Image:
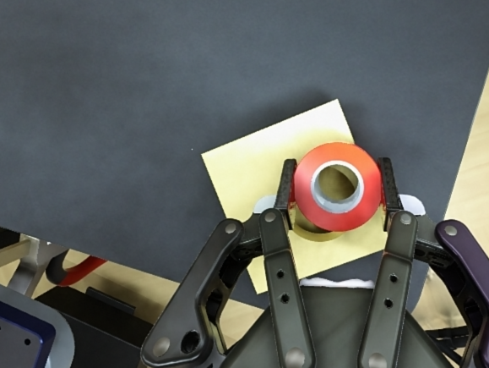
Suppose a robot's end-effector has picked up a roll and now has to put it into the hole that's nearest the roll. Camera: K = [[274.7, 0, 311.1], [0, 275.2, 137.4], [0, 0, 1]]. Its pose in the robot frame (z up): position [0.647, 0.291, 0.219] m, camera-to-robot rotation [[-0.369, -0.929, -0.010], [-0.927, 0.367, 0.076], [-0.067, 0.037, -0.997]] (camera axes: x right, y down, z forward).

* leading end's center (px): [338, 180]
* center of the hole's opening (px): [318, 203]
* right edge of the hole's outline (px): [358, 204]
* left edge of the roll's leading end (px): [299, 179]
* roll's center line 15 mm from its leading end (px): [337, 184]
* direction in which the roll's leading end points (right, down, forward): [0.13, -0.01, 0.99]
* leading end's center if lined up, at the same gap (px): [318, 205]
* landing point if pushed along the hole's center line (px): [338, 179]
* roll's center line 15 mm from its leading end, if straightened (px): [339, 184]

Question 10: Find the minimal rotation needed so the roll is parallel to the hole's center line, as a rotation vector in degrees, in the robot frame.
[3, -3, 0]

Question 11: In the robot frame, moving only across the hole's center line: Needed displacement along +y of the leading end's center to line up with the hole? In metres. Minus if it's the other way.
0.0183

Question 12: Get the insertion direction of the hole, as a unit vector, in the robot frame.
[0.00, 0.00, -1.00]

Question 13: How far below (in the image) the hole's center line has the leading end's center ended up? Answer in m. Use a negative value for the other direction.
-0.0169

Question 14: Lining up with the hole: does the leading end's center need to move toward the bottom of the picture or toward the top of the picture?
down

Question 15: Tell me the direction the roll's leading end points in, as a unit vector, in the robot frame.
[-0.04, -0.05, -1.00]

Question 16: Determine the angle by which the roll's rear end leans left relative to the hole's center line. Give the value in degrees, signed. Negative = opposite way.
3.6

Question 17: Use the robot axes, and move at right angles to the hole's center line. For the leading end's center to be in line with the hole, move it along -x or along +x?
-x
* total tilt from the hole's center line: 3.8°
